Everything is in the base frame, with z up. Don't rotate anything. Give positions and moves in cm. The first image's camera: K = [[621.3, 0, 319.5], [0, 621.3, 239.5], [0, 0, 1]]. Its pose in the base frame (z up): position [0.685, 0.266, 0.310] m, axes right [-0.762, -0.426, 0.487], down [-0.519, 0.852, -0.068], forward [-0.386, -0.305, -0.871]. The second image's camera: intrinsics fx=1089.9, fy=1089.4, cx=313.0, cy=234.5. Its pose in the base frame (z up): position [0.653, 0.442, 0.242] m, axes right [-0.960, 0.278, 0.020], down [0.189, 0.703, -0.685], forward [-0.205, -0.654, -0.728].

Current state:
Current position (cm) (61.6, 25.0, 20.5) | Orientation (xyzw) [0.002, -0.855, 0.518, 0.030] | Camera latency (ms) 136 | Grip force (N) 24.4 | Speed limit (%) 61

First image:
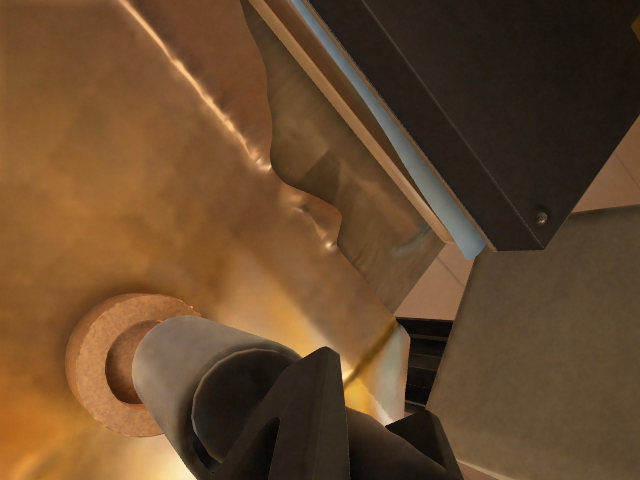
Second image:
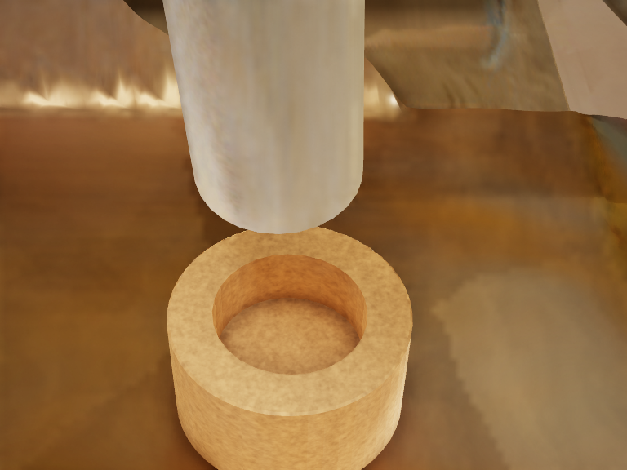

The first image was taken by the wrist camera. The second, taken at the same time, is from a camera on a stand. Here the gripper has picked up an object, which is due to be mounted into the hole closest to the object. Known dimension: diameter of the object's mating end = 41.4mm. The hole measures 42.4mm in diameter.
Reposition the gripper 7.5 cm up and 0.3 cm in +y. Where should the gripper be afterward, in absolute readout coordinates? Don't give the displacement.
(61.6, 25.3, 28.0)
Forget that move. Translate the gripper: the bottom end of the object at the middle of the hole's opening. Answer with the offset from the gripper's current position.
(-0.2, 0.4, -5.0)
